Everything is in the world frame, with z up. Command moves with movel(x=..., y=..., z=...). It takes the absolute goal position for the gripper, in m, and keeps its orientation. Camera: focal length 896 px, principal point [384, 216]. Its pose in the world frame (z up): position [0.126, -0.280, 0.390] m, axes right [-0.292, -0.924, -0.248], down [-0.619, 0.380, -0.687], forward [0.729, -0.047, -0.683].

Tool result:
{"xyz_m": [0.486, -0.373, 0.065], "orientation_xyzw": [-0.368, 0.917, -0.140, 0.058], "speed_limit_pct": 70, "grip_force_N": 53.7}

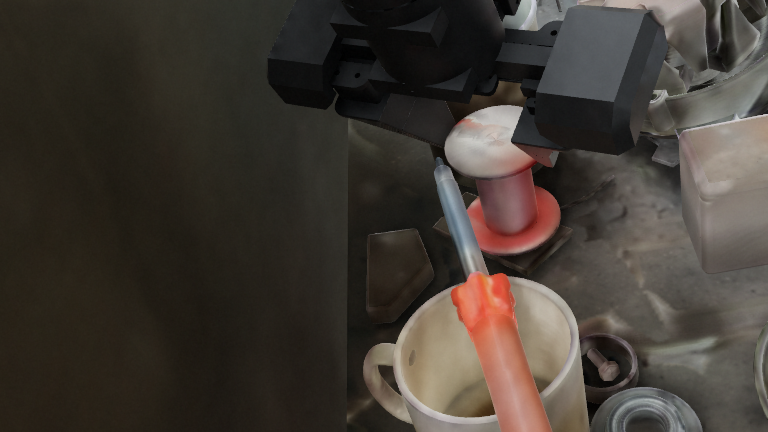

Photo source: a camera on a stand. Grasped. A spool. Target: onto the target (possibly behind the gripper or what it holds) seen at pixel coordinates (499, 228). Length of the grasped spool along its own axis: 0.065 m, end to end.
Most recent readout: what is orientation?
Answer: [-0.368, 0.917, -0.140, 0.058]
